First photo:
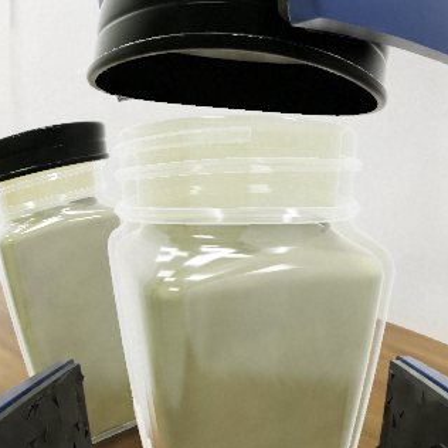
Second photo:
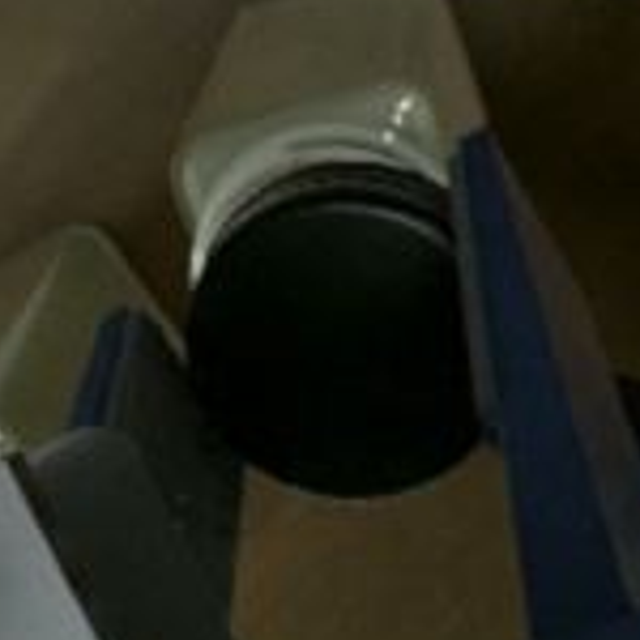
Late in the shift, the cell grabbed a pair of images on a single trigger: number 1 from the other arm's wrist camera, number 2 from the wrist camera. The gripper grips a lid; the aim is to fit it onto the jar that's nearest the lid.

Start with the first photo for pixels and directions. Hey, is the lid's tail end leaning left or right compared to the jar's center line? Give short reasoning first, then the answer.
Leading end at [236, 88]
10 mm back along its center line: [244, 31]
If it were straight, that would be at [237, 29]
The difference has a component of 7.2 px right
At about 7.26 px/mm, that's 7.2 / 7.26 = 1.0 mm
Its tail end leans asin(1.0 / 10) = 6° that way, so its leading end points left
Answer: Right
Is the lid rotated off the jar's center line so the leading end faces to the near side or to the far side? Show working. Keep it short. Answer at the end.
Leading end at [236, 88]
10 mm back along its center line: [244, 31]
If it were straight, that would be at [237, 29]
The difference has a component of 1.1 px to the far side
At about 1.79 px/mm, that's 1.1 / 1.79 = 0.6 mm
Its tail end leans asin(0.6 / 10) = 3° that way, so its leading end points to the near side
Answer: Near side
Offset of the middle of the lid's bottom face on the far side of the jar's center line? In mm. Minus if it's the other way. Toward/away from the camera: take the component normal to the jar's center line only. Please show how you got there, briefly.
The first photo: leading end at [236, 88], jar at [237, 122]
The second photo: leading end at [356, 317], jar at [329, 297]
Let g be the gap along the axis, d the offset away from the first photo's camera, and s the offset to the right in the first photo
s ≈ -0.2 mm
In the first photo it looks 5.5 mm out along the axis: 1.0 g - 0.07 d = 5.5
In the second photo it looks 3.8 mm across the axis (right is positive): -1.0 d - 0.08 s = 3.8
Solving: g = 5.2 mm, d = -3.8 mm
Answer: -3.8
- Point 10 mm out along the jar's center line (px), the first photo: [238, 64]
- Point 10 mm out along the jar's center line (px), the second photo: [324, 331]
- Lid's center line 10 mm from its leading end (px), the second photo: [348, 345]
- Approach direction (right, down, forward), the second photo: [0.08, -0.40, 0.91]
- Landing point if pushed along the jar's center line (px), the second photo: [358, 300]
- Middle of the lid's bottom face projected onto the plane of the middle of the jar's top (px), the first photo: [236, 121]
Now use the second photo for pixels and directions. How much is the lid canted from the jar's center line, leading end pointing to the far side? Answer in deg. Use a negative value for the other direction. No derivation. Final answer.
6
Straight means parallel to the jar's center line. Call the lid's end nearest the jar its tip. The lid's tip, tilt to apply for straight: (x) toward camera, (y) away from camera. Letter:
x
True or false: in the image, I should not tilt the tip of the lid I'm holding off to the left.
False
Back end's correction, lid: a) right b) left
a
